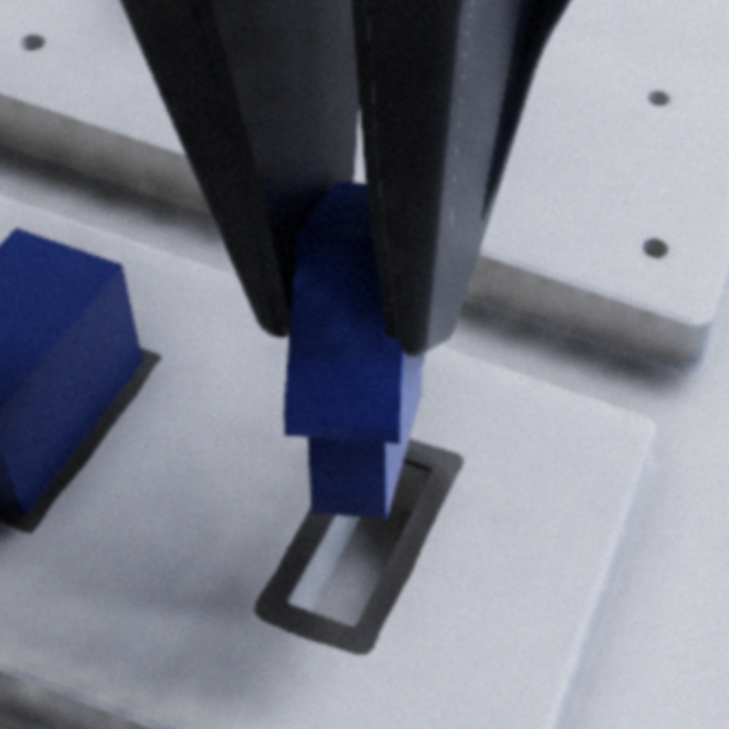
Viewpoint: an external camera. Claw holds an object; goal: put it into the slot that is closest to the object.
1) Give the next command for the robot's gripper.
Tilt the object's back end 18.6° toward the camera, pivoting on its lower end. Turn it 13.7° clockwise, as seen from its back end. Shift the object 1 mm left. Then guide it straight in.
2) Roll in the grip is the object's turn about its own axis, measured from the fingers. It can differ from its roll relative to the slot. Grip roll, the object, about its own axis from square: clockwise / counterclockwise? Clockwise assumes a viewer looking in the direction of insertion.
Counterclockwise
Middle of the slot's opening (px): (363, 532)
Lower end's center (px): (370, 449)
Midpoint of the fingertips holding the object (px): (365, 338)
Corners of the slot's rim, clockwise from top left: (370, 445), (435, 468), (355, 629), (284, 602)
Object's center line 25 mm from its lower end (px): (364, 217)
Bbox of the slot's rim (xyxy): [284, 445, 435, 629]
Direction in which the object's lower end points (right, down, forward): [-0.08, 0.88, 0.46]
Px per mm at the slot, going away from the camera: 8.7
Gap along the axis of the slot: 15 mm
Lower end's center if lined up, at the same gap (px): (363, 453)
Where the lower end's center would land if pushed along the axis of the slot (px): (370, 528)
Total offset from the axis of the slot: 1 mm
